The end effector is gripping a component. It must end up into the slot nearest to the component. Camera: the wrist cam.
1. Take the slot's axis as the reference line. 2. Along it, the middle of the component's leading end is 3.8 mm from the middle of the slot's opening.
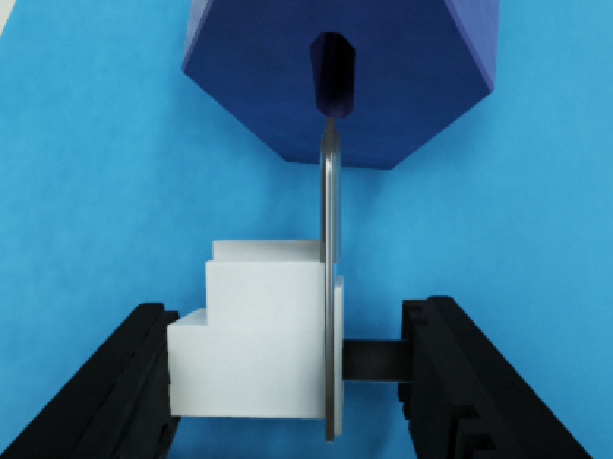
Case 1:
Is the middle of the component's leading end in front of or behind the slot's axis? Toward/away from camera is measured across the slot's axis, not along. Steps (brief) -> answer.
Leading end at x=331, y=118, slot at x=333, y=82
Gap along the axis ≈ 3.8 mm
Pushed straight in, it lands at x=334, y=92
Its miss has a component of 9.7 px away from the viewer
Scale that way ≈ 4.03 px/mm
Offset = 9.7 / 4.03 = 2.4 mm
Final answer: behind
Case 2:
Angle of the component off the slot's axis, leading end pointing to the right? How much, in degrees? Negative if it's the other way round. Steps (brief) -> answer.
Leading end at x=331, y=118
30 mm back along its center line: x=331, y=342
If it were straight, that would be at x=307, y=348
The difference has a component of 25.4 px to the right
At about 7.68 px/mm, that's 25.4 / 7.68 = 3.3 mm
Its tail end leans asin(3.3 / 30) = 6° that way, so its leading end points to the left
Final answer: -6
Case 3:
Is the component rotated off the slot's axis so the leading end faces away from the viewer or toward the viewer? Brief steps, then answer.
If it were straight, the component would be seen about 64° from end-on
It's seen about 77° from end-on
Its tail end leans 77 - 64 = 13° away from the viewer, so its leading end points toward the viewer
Final answer: toward
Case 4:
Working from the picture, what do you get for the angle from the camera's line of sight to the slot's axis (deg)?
60°
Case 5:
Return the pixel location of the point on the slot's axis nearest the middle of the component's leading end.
x=330, y=110
